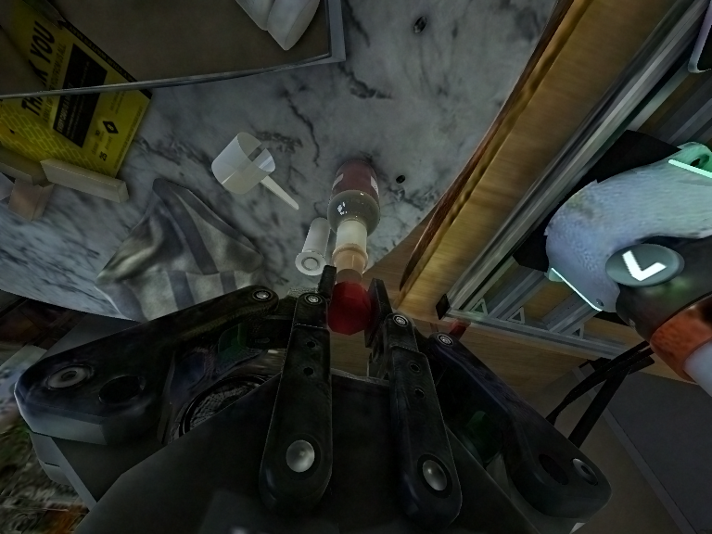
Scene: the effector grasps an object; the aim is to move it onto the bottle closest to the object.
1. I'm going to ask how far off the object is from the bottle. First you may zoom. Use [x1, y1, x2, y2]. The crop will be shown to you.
[280, 210, 430, 360]
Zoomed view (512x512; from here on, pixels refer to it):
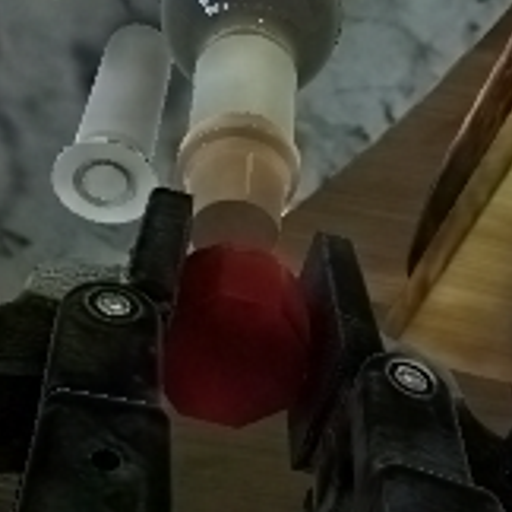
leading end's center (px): [231, 307]
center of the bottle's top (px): [233, 234]
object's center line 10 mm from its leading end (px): [229, 344]
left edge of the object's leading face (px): [157, 302]
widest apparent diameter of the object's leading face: 145 px
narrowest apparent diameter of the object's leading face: 123 px
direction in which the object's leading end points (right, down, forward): [-0.01, -0.44, 0.90]
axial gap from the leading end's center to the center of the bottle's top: 26.5 mm
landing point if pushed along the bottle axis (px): [238, 200]

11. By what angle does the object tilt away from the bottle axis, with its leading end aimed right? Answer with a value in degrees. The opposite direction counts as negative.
-0.9

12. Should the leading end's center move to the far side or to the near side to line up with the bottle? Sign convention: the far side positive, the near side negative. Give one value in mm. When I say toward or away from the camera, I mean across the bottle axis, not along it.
8.7

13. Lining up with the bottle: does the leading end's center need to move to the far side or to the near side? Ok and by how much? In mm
8.7 mm to the far side

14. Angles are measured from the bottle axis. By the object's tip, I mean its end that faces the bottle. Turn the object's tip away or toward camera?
toward

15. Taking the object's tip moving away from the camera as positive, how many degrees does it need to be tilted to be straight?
-13.8°

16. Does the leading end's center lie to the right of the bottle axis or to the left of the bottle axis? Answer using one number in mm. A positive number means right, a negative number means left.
0.6
